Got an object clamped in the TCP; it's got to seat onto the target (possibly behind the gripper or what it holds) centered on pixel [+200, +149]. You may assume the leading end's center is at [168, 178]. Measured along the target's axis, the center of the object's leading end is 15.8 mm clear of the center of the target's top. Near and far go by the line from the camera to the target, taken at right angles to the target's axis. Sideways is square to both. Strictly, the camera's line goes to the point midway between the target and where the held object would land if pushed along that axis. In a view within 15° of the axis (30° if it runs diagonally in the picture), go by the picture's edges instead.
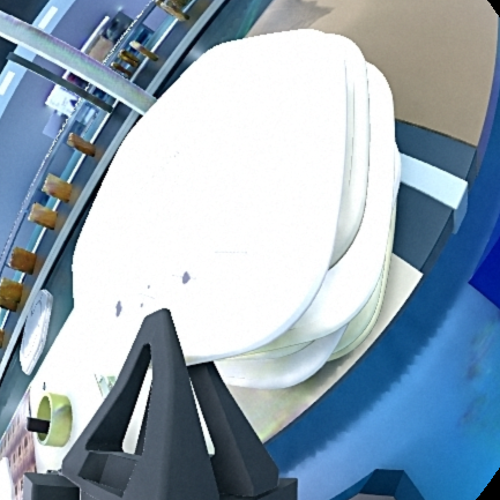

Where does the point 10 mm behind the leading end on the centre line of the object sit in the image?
[156, 171]
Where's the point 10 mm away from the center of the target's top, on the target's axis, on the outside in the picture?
[190, 141]
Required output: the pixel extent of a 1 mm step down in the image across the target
1.3
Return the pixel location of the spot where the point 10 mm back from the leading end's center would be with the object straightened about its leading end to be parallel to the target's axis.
[156, 171]
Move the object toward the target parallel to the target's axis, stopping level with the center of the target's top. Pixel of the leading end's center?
[185, 189]
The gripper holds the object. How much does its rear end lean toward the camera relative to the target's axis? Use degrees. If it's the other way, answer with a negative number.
-1
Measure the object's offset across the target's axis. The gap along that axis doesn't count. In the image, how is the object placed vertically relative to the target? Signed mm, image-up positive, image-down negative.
-30.2 mm
